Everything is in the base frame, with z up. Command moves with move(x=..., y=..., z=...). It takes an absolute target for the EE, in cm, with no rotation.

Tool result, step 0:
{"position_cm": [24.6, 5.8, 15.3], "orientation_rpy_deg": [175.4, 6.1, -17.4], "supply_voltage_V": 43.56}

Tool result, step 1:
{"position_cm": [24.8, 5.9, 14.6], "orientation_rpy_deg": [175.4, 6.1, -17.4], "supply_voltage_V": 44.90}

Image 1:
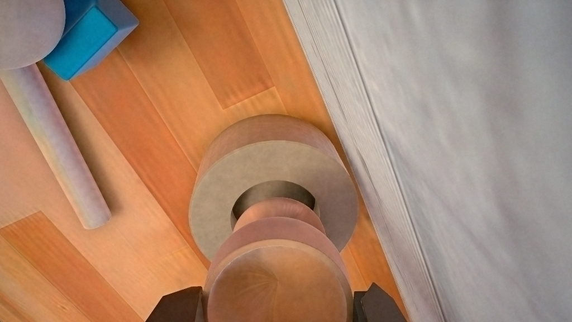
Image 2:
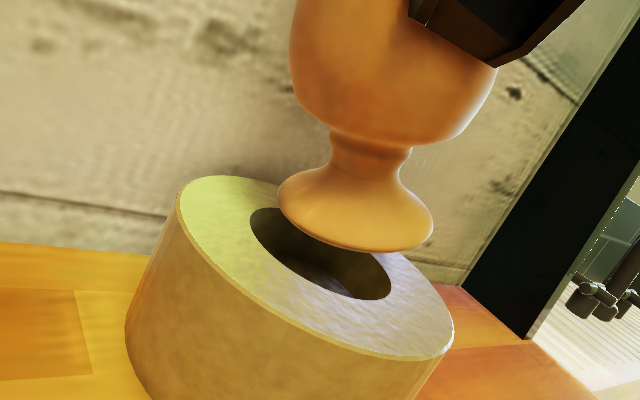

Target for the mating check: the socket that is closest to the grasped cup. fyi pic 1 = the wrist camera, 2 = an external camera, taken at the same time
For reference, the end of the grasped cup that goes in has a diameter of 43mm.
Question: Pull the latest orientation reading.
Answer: [175.4, 6.1, -17.4]
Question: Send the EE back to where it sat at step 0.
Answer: move(x=24.6, y=5.8, z=15.3)
